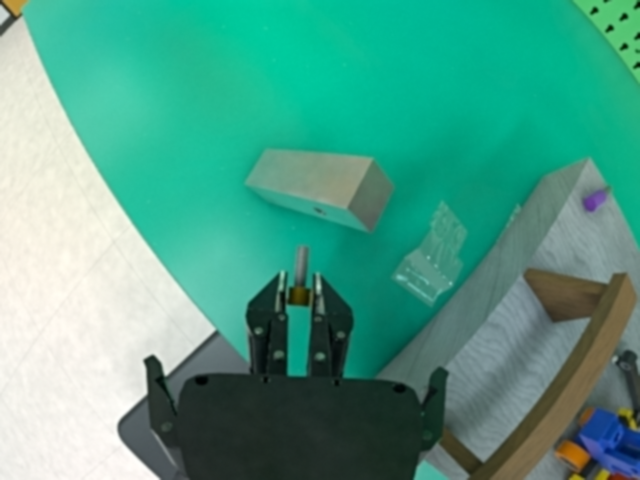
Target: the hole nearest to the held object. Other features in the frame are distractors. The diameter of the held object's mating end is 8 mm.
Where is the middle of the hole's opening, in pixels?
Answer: [319, 211]
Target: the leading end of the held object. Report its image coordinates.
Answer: [303, 246]
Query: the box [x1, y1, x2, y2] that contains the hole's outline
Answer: [312, 207, 326, 215]
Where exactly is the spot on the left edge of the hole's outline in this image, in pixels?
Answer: [312, 207]
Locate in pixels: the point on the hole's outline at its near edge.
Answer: [320, 209]
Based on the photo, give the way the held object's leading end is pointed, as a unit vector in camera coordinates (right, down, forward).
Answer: [0.08, -0.98, 0.21]
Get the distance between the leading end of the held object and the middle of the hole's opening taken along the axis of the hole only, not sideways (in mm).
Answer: 26.8
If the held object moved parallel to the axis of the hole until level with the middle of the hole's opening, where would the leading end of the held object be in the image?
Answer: [322, 211]
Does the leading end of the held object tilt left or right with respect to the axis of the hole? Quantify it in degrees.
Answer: 23° left
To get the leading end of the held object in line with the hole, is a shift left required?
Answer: Yes
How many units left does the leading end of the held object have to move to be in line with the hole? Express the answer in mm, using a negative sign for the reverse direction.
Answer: +1.9
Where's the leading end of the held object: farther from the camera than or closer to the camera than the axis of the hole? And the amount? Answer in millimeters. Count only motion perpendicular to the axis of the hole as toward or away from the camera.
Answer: Unclear from this view: probably between 12.0 mm closer and 1.0 mm farther. A closer look or another angle would help.
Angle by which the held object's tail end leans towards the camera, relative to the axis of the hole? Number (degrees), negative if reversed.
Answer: +6
